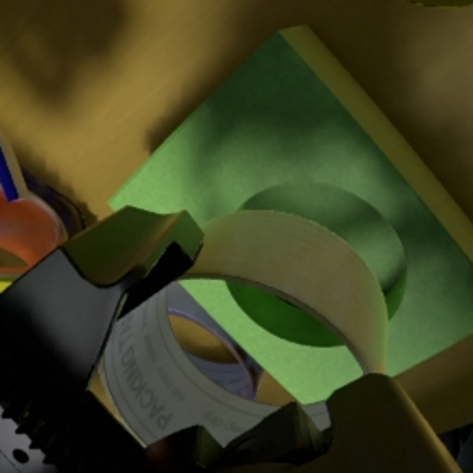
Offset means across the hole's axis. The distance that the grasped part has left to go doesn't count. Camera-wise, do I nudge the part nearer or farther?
farther
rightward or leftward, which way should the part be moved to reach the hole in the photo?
rightward
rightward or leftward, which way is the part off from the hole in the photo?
leftward
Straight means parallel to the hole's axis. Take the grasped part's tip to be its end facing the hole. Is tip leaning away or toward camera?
away
